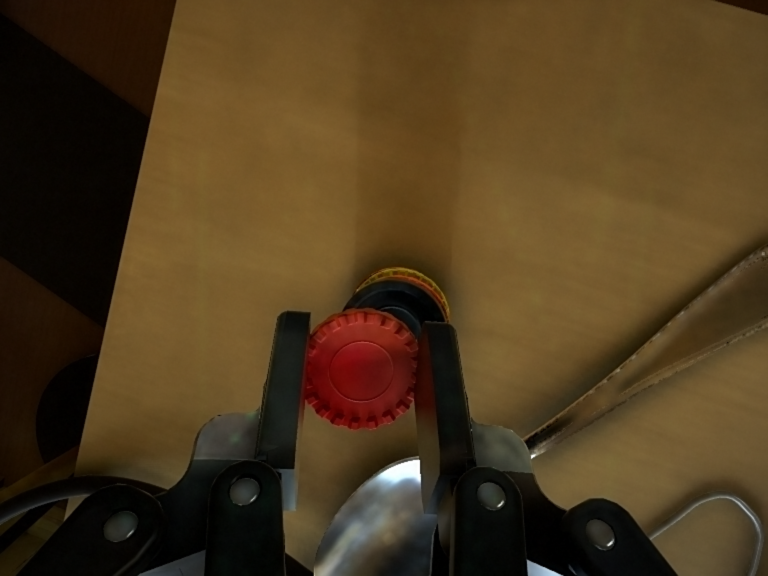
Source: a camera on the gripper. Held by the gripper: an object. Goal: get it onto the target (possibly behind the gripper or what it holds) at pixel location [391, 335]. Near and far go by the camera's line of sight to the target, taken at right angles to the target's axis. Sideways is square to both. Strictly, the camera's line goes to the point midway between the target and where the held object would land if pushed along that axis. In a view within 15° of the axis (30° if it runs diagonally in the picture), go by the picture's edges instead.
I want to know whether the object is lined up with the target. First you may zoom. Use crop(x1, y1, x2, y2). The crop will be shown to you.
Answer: crop(290, 190, 550, 450)
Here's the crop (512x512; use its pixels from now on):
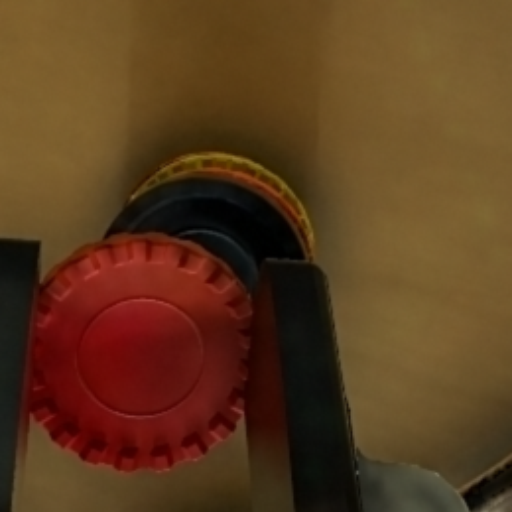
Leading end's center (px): [140, 346]
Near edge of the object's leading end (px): [191, 240]
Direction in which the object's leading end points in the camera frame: [-0.08, -0.24, 0.97]
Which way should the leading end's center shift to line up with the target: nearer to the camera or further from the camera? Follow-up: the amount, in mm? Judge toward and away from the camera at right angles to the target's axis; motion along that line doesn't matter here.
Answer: Nearer, 7 mm
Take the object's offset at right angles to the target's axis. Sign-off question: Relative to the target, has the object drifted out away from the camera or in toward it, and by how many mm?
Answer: Out away from the camera, 7 mm
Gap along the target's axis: 15 mm
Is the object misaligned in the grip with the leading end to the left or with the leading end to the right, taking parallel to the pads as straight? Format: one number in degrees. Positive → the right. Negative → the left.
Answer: 0
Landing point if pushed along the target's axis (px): [156, 315]
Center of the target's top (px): [199, 286]
